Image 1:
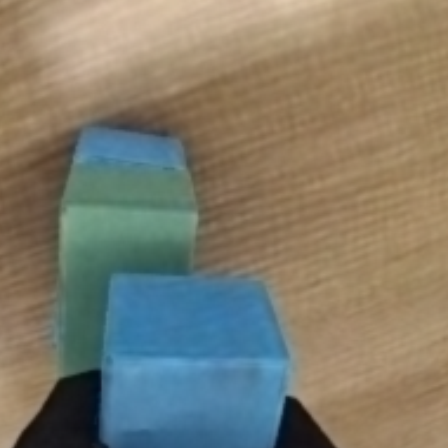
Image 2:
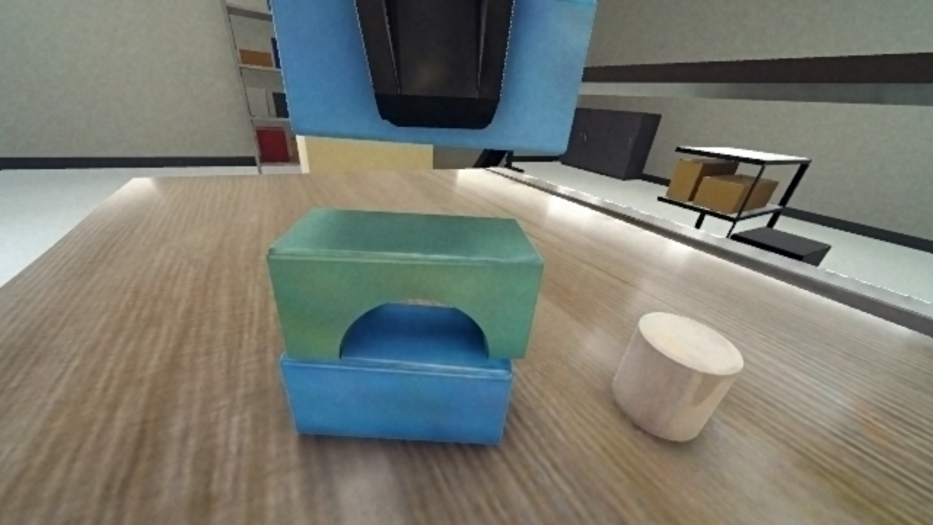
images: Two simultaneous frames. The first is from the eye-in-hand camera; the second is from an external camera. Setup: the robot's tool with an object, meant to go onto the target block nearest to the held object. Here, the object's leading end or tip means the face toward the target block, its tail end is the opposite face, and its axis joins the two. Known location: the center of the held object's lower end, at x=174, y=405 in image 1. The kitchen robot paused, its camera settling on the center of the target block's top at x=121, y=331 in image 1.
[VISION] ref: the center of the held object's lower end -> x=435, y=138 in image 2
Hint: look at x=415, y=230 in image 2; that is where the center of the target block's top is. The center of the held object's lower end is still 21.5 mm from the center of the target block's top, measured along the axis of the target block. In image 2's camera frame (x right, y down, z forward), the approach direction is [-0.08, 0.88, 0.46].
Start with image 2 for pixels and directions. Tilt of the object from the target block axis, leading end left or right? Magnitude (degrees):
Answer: 0°
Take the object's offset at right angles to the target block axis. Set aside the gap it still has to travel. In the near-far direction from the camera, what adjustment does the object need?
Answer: Move it nearer the camera.
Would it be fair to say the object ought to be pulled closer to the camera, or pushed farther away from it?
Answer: pulled
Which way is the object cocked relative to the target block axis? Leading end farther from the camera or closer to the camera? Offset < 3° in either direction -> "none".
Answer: none
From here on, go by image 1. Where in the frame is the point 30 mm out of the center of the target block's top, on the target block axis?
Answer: x=114, y=410
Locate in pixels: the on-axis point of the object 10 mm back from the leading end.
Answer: x=175, y=435
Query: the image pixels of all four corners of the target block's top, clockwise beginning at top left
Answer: x=59, y=202, x=200, y=212, x=173, y=436, x=55, y=428
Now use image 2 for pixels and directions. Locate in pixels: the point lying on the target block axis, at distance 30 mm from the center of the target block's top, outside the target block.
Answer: x=416, y=101
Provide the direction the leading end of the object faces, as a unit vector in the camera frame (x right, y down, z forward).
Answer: [-0.08, 0.88, 0.46]
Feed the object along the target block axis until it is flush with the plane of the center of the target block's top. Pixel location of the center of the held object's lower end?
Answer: x=432, y=215
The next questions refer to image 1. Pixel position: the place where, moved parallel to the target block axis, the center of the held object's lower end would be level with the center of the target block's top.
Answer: x=172, y=350
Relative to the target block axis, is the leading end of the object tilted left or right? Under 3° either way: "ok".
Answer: ok
